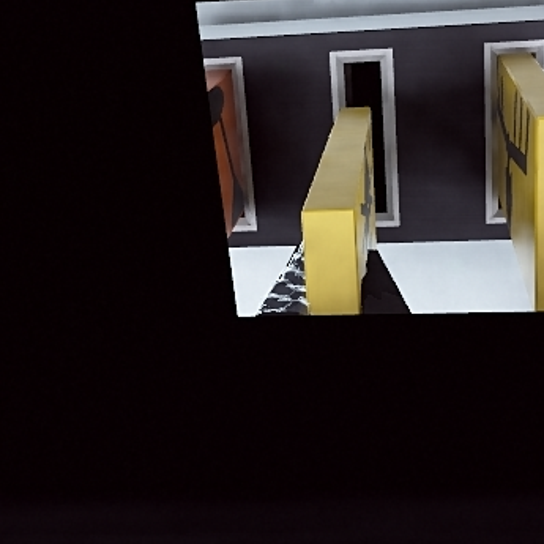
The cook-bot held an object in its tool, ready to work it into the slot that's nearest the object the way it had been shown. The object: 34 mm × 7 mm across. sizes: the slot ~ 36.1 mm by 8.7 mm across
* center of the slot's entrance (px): [365, 141]
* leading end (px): [358, 181]
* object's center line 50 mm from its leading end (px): [348, 244]
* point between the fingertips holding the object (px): [341, 281]
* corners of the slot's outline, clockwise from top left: [337, 59], [384, 57], [392, 218], [347, 220]
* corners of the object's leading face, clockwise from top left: [339, 107], [370, 106], [376, 253], [346, 253]

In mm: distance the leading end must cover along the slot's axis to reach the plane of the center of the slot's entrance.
Hard to tell when looking along the axis: probably 0 to 19 mm. A side view would help.
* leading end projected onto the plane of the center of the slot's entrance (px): [359, 176]

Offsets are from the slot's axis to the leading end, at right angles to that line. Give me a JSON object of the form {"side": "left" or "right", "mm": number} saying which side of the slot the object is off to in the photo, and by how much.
{"side": "left", "mm": 1.2}

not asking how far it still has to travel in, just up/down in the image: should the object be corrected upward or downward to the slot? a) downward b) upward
b

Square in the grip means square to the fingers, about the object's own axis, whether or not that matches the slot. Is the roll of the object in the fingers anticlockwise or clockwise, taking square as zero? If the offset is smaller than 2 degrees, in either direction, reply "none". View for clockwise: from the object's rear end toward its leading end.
none

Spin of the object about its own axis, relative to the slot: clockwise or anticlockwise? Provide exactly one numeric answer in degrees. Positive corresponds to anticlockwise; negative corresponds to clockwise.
-0.7

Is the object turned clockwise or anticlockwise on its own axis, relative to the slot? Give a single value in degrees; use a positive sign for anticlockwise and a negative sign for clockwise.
-0.7

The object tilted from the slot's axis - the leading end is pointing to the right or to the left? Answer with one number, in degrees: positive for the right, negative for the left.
-1.3

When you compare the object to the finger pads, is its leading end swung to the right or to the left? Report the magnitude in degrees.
0.0 degrees

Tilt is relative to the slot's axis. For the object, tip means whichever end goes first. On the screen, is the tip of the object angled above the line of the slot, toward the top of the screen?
No

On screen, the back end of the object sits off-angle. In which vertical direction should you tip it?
Down
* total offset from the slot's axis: 8.4 mm
